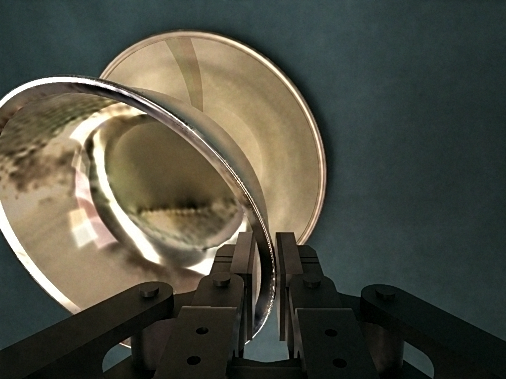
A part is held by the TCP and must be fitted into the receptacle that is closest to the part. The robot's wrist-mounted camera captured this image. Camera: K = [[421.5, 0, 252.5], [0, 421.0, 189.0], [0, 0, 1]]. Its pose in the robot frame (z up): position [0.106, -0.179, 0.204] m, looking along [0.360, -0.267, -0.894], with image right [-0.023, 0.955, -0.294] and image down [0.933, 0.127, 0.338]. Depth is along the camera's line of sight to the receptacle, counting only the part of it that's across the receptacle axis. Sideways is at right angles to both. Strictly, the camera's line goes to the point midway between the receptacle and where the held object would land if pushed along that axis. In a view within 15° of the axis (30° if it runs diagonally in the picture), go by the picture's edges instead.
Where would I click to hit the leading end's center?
(172, 187)

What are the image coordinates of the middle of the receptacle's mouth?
(193, 170)

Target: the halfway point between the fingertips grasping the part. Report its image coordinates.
(266, 264)

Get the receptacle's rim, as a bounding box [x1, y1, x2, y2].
[86, 37, 318, 278]

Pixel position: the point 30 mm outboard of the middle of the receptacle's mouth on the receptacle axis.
(165, 190)

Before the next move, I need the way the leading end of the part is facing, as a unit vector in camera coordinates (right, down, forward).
[0.34, -0.49, 0.80]

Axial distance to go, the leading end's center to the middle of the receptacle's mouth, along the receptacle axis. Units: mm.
23 mm

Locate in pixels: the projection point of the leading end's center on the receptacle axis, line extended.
(173, 184)

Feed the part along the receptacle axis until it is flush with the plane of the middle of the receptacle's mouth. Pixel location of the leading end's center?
(193, 172)

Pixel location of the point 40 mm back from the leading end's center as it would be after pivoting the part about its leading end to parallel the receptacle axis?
(124, 221)

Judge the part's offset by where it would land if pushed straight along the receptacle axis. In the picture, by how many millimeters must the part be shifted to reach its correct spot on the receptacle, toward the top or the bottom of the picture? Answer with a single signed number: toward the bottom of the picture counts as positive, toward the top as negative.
-1 mm

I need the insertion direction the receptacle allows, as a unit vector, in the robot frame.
[0.00, 0.00, -1.00]

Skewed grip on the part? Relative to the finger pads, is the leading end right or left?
right

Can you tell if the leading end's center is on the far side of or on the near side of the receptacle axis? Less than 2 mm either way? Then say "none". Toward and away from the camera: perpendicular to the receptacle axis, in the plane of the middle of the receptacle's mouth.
none

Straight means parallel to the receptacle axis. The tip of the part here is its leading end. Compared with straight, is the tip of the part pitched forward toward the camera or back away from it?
The tip is pitched forward toward the camera.

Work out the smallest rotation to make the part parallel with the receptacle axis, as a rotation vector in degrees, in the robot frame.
[-3, -10, 0]

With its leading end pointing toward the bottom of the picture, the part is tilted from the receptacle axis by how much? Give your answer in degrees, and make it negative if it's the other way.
-6

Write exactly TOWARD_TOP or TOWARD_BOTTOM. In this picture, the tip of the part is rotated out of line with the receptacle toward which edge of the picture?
TOWARD_TOP
